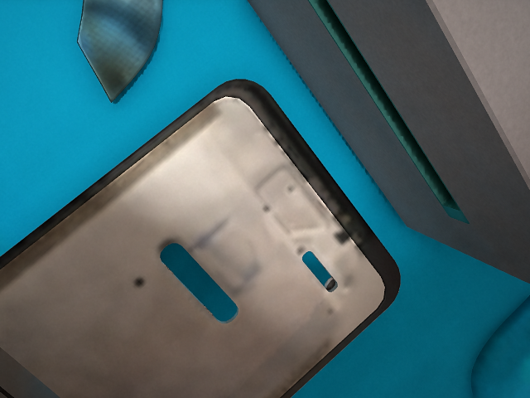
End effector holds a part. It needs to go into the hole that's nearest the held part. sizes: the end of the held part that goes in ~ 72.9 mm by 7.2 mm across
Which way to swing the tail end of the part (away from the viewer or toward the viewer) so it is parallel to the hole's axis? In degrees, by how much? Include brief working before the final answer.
Leading end at (331, 181)
50 mm back along its center line: (181, 314)
If it were straight, that would be at (184, 313)
The difference has a component of 3.1 px toward the viewer
At about 0.96 px/mm, that's 3.1 / 0.96 = 3.2 mm
Its tail end leans asin(3.2 / 50) = 4° that way, so its leading end points away from the viewer
Answer: 4° away

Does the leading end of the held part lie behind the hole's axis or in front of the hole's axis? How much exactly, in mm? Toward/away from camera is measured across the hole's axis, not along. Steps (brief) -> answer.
Leading end at (331, 181), hole at (382, 101)
Gap along the axis ≈ 21.3 mm
Pushed straight in, it lands at (391, 128)
Its miss has a component of 11.1 px away from the viewer
Scale that way ≈ 1.59 px/mm
Offset = 11.1 / 1.59 = 7.0 mm
Answer: 7.0 mm behind

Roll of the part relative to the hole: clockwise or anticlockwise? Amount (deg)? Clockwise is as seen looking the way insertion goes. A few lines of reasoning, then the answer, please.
Across its leading end, its midline runs from (255, 79) to (398, 270)
Matched to the hole, that would run from (259, 77) to (392, 267)
So it's rolled about 5° anticlockwise
Answer: 5° anticlockwise

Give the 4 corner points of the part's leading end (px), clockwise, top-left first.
(252, 81), (259, 77), (405, 273), (391, 267)

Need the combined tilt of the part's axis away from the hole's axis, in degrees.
4
